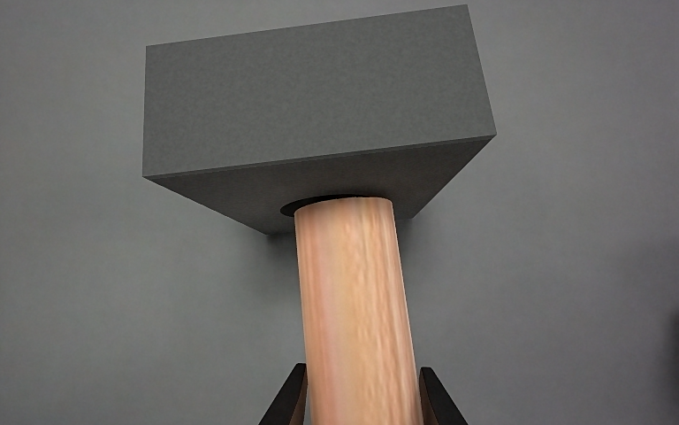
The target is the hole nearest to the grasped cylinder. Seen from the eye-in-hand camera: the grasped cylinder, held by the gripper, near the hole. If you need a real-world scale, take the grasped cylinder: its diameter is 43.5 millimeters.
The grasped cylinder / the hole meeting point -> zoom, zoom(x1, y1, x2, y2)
zoom(100, 5, 520, 425)
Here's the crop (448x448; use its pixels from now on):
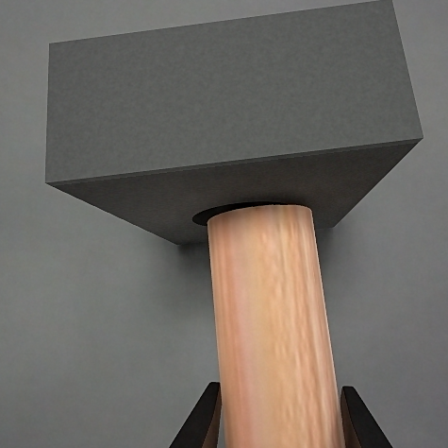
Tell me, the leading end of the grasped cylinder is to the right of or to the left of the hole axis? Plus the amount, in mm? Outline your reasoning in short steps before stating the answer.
Leading end at x=259, y=217, hole at x=243, y=216
Gap along the axis ≈ 2.4 mm
Pushed straight in, it lands at x=258, y=212
Its miss has a component of 15.2 px to the right
Scale that way ≈ 2.34 px/mm
Offset = 15.2 / 2.34 = 6.5 mm
=> right, 6.5 mm
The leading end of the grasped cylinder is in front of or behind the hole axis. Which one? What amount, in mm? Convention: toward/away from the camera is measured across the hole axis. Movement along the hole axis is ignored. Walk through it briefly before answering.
Leading end at x=259, y=217, hole at x=243, y=216
Gap along the axis ≈ 2.4 mm
Pushed straight in, it lands at x=258, y=212
Its miss has a component of 2.3 px toward the viewer
Scale that way ≈ 0.54 px/mm
Offset = 2.3 / 0.54 = 4.3 mm
=> in front, 4.3 mm
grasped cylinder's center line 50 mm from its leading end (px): x=273, y=342
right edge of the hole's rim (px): x=294, y=210
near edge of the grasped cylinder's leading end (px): x=259, y=205
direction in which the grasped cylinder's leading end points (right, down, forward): [-0.11, -0.98, 0.19]
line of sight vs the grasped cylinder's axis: 78 degrees
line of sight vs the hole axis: 77 degrees
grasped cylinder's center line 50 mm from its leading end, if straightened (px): x=273, y=343
